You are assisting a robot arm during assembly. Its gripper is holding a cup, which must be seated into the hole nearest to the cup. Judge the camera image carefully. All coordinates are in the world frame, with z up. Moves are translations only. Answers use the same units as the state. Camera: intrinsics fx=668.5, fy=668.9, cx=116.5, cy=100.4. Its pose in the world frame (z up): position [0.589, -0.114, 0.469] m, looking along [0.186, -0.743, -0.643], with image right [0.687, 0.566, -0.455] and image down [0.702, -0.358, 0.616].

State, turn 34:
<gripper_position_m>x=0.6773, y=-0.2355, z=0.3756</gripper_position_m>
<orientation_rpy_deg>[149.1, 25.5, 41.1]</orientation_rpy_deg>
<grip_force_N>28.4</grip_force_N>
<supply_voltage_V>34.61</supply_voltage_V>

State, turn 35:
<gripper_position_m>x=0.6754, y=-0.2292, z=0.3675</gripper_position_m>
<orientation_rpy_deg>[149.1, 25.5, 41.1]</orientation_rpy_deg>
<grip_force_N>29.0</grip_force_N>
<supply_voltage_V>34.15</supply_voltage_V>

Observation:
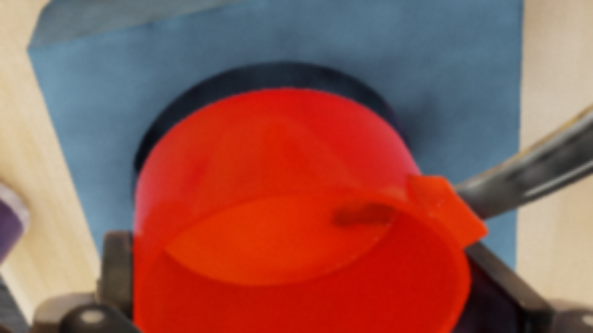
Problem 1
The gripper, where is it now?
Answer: x=0.6754, y=-0.2292, z=0.3675

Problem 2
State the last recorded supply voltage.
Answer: 34.15 V

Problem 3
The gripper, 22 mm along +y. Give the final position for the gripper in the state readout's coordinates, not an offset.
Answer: x=0.6754, y=-0.2072, z=0.3675

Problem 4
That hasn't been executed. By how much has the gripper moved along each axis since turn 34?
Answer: x=-0.0019, y=0.0063, z=-0.0081

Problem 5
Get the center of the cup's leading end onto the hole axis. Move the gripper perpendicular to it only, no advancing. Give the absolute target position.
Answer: x=0.6764, y=-0.2294, z=0.3675
